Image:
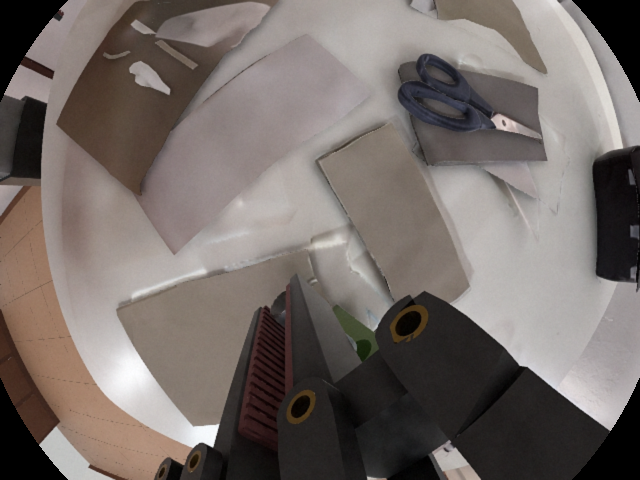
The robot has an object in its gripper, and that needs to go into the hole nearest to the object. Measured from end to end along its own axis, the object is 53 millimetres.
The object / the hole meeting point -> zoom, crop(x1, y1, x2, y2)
crop(300, 300, 400, 400)
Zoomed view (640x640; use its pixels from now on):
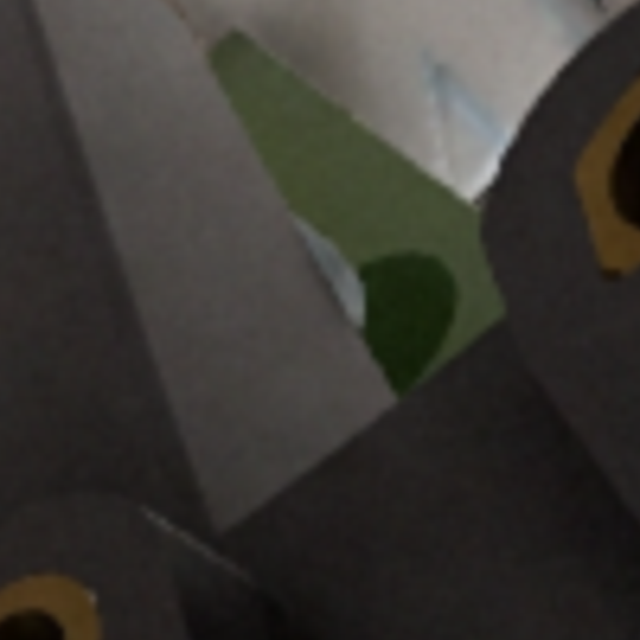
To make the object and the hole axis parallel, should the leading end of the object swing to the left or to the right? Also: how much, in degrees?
Left, 8 degrees
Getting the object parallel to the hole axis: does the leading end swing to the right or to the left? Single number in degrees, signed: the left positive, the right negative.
8
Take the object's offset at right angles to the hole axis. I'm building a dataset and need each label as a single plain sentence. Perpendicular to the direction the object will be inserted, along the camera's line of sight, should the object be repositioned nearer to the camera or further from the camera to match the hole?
It should be repositioned nearer to the camera.
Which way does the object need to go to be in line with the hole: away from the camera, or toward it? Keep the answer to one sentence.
It needs to go toward the camera.
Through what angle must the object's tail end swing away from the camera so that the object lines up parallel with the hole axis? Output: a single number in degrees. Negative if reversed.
15
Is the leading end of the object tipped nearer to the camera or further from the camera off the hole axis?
Further
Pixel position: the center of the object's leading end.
(301, 329)
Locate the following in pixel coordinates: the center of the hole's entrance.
(352, 345)
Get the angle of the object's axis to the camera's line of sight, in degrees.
43 degrees
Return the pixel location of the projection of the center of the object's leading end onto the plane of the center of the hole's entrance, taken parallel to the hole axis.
(315, 343)
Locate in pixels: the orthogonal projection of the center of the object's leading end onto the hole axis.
(338, 330)
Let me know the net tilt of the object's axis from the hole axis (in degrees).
17 degrees
